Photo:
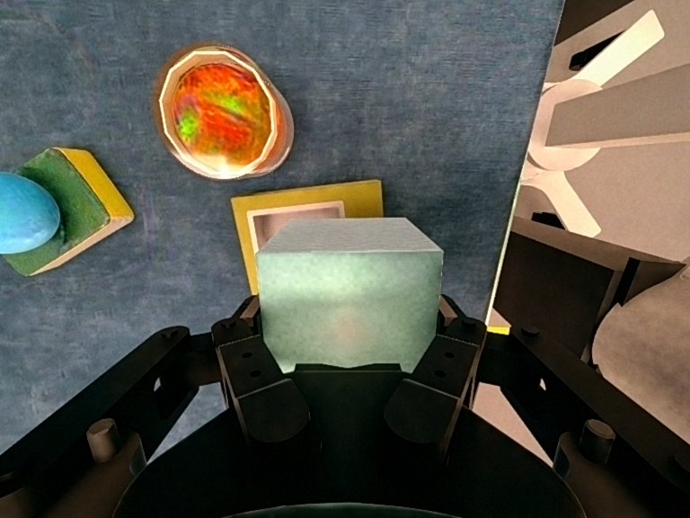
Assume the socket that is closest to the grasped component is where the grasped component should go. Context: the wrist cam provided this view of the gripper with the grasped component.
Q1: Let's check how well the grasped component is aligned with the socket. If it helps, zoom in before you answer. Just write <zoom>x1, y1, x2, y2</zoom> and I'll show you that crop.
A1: <zoom>210, 130, 510, 430</zoom>
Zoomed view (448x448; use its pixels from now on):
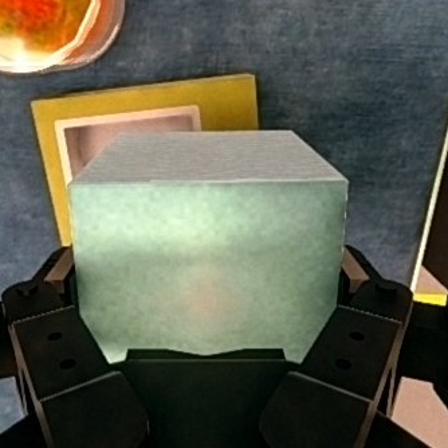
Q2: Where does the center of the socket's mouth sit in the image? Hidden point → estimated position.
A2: [136, 184]
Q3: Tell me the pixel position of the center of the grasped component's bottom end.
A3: [204, 215]
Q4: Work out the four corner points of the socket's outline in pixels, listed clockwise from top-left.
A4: [61, 128], [191, 113], [205, 236], [86, 249]
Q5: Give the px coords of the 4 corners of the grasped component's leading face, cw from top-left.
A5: [115, 132], [292, 129], [285, 289], [127, 291]
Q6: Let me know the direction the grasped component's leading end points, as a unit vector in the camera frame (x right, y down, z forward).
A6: [0.01, -0.29, 0.96]
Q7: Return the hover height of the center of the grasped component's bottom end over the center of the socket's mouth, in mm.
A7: 68
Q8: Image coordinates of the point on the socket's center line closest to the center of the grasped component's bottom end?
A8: [113, 229]
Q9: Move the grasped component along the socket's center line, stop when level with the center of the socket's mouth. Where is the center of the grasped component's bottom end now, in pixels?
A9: [204, 173]
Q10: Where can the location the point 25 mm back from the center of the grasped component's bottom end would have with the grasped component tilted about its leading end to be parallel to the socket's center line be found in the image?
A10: [205, 238]
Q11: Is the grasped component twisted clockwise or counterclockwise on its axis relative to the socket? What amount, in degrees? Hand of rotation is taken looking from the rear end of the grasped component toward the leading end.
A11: 5° clockwise
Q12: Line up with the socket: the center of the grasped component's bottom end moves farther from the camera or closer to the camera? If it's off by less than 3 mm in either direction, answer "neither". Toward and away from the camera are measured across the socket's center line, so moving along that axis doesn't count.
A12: Farther
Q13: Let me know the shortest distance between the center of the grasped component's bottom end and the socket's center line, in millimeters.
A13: 40
